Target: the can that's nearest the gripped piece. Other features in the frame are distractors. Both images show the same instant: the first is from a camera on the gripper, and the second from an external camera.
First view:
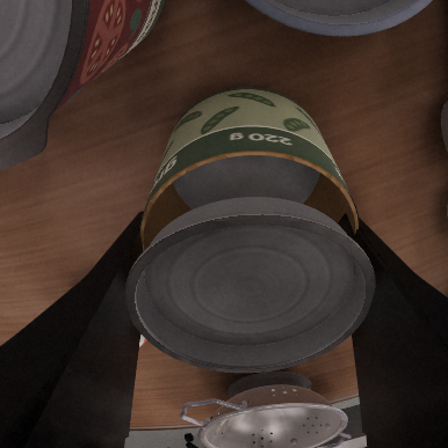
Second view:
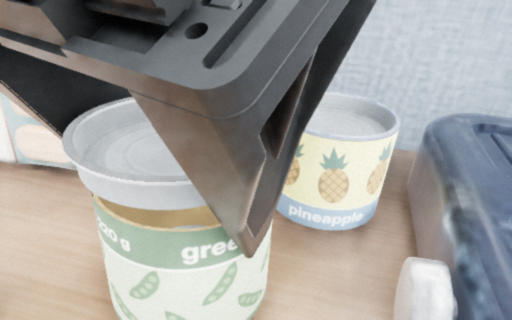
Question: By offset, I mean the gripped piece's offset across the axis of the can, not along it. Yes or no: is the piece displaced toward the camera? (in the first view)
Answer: No

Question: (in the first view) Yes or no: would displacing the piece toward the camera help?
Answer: Yes

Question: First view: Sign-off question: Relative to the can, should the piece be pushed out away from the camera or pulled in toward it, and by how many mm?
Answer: In toward the camera, 5.1 mm

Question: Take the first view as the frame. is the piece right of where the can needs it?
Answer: no
